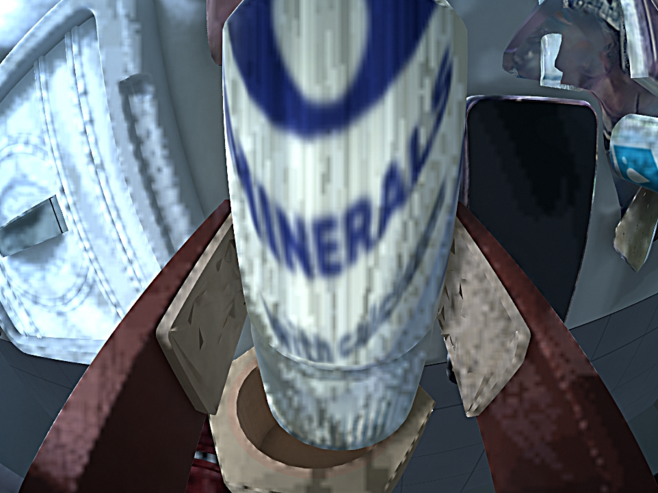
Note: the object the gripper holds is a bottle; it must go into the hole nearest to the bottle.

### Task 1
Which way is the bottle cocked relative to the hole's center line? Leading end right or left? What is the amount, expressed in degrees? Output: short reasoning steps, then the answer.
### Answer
Leading end at (340, 390)
50 mm back along its center line: (343, 232)
If it were straight, that would be at (346, 231)
The difference has a component of 2.8 px left
At about 4.98 px/mm, that's 2.8 / 4.98 = 0.6 mm
Its tail end leans asin(0.6 / 50) = 1° that way, so its leading end points right
Answer: right, 1 degree
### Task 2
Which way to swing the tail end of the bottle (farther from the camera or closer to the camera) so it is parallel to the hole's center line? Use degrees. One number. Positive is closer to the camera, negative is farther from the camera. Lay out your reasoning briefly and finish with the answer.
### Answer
If it were straight, the bottle would be seen about 38° from end-on
It's seen about 37° from end-on
Its tail end leans 38 - 37 = 1° closer to the camera, so its leading end points farther from the camera
Answer: -1
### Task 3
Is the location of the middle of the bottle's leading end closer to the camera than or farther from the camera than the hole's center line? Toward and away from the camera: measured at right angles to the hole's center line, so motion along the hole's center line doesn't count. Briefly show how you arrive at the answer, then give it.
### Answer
Leading end at (340, 390), hole at (314, 399)
Gap along the axis ≈ 0.4 mm
Pushed straight in, it lands at (340, 391)
Its miss has a component of 7.6 px farther from the camera
Scale that way ≈ 2.64 px/mm
Offset = 7.6 / 2.64 = 2.9 mm
Answer: farther
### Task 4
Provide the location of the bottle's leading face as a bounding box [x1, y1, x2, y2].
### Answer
[269, 343, 410, 452]
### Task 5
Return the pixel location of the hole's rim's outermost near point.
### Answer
(312, 469)
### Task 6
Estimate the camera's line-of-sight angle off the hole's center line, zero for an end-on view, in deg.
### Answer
36 degrees
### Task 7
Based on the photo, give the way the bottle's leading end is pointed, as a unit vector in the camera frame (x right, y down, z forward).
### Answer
[0.00, 0.92, 0.39]
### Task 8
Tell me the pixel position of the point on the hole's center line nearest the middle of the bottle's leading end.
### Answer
(314, 398)
